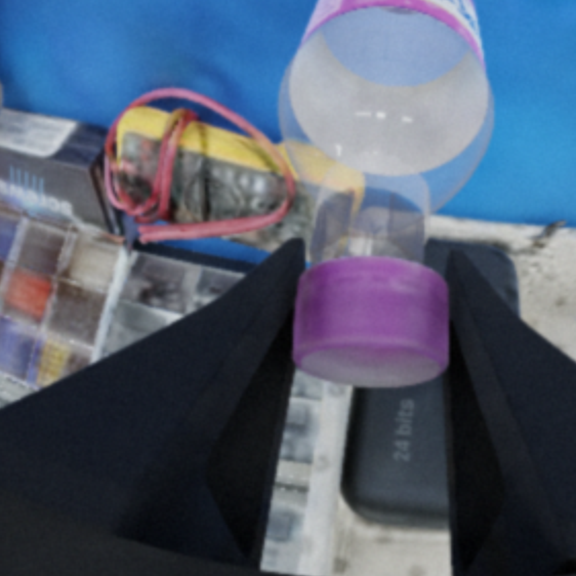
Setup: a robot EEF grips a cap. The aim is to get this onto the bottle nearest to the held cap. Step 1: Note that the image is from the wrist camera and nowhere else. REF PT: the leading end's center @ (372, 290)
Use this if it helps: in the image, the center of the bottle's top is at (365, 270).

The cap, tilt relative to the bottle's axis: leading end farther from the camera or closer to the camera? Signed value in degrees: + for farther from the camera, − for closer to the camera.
-11
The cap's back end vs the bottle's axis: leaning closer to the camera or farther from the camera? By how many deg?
11° farther
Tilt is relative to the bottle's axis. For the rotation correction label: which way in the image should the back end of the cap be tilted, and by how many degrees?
Left, 4°
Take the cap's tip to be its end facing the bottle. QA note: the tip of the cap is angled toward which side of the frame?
Left
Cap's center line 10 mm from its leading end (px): (371, 335)
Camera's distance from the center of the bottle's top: 11.9 cm
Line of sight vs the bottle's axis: 52°
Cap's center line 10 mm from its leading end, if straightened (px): (368, 331)
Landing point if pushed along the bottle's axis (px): (374, 270)
